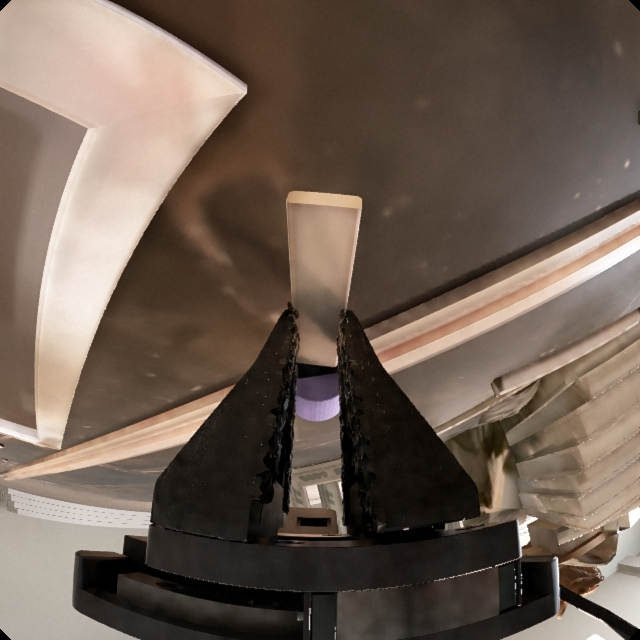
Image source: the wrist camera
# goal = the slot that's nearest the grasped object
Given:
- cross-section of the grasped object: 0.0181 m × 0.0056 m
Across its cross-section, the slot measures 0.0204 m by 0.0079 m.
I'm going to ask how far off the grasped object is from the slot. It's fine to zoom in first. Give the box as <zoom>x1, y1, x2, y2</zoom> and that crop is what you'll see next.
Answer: <zoom>230, 230, 410, 410</zoom>
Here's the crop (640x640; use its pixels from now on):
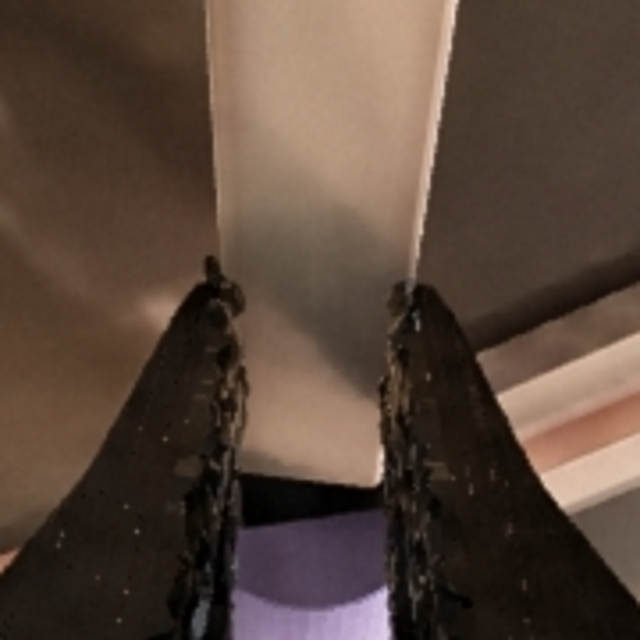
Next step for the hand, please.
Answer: Turn the grasped object 17° counterclockwise, as seen from its rear end. Then slide it straight in.
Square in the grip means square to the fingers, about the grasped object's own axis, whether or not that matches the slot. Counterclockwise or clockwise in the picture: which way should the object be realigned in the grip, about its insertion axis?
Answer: counterclockwise
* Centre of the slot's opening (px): (311, 490)
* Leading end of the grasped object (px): (310, 459)
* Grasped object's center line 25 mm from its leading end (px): (315, 348)
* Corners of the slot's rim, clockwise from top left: (230, 474), (381, 452), (393, 505), (239, 528)
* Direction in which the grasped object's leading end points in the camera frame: [-0.03, 0.58, 0.82]
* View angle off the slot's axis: 27°
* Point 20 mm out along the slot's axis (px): (315, 412)
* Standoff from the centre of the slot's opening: 8.0 mm
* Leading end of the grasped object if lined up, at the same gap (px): (312, 461)
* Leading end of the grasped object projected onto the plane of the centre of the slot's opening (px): (308, 488)
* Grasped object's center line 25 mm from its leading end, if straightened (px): (314, 348)
